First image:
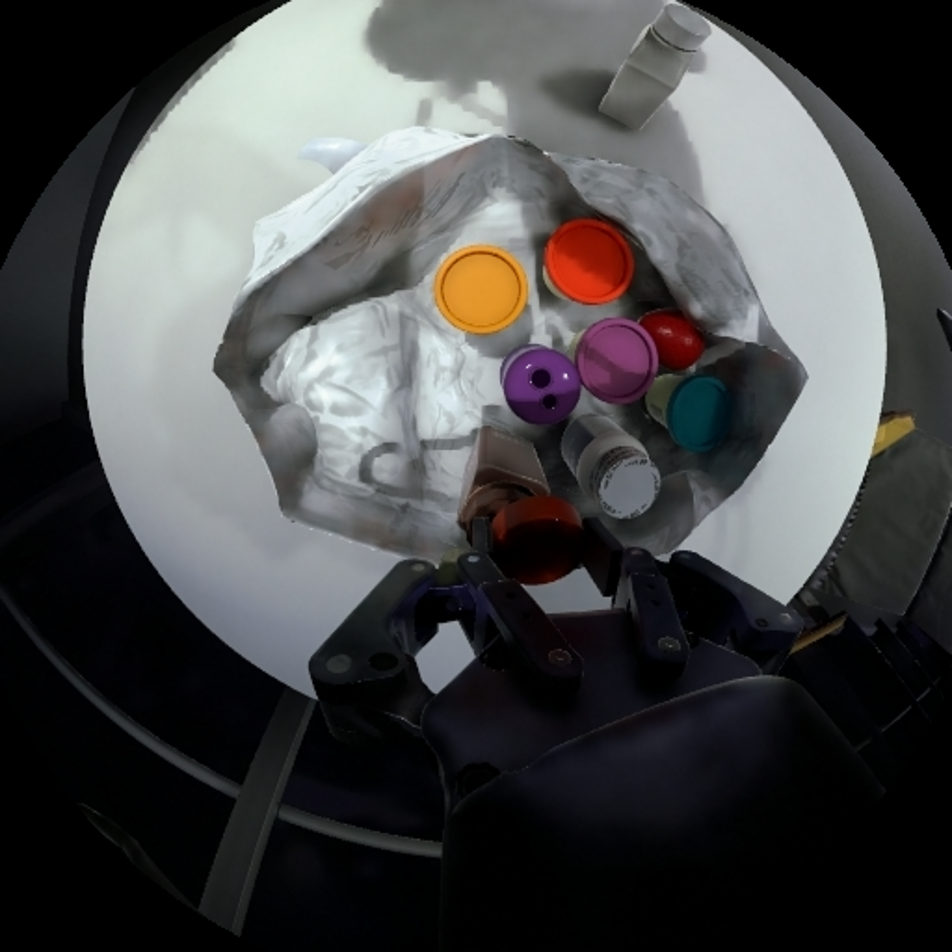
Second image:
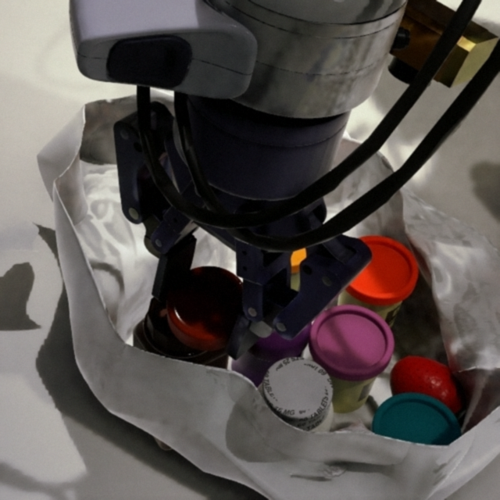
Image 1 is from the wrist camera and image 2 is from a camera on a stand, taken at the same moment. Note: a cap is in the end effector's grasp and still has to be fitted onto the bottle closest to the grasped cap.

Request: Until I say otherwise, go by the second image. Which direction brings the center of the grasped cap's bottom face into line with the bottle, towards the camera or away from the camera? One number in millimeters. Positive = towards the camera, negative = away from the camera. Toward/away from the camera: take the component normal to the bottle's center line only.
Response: -5.1

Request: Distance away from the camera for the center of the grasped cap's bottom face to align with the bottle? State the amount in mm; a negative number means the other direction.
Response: 5.1
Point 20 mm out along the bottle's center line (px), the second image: [184, 289]
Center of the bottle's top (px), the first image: [504, 532]
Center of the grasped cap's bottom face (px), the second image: [208, 313]
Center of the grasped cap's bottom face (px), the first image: [535, 533]

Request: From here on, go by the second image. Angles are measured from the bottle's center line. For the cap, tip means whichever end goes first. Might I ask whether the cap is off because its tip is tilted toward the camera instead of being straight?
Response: No

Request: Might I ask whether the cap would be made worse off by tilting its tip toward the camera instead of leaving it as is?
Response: No
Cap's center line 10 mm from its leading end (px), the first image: [538, 548]
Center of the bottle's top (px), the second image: [182, 311]
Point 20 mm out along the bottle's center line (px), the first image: [505, 556]
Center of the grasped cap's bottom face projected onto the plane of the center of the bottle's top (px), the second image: [207, 321]
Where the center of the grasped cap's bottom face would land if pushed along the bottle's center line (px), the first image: [533, 525]
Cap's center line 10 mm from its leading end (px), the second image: [208, 304]
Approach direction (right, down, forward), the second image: [-0.08, 0.63, 0.77]

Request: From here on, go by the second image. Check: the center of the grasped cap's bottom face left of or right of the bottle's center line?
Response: Right

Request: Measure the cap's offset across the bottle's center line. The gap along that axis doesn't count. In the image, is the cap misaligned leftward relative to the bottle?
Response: No
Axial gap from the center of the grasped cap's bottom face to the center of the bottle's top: 7.1 mm
